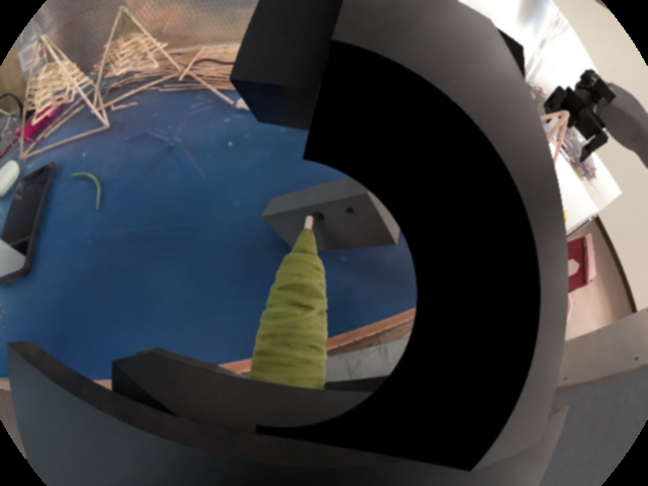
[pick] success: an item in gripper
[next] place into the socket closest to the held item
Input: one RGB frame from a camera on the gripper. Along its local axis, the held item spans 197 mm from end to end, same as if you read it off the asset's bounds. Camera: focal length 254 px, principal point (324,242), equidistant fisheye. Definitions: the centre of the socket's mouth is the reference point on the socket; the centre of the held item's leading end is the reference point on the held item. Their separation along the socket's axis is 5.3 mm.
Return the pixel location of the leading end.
(309,217)

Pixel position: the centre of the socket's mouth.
(318,216)

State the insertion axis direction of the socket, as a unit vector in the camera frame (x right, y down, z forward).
[0.31, -0.80, 0.52]

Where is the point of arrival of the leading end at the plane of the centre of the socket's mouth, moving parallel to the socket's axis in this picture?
(312,211)

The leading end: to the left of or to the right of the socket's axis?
Left

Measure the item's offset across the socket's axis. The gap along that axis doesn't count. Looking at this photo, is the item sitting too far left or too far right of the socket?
It's sitting too far left.

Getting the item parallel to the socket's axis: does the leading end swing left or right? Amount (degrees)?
13 degrees right

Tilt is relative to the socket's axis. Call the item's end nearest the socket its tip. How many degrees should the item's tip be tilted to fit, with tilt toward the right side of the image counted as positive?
13°
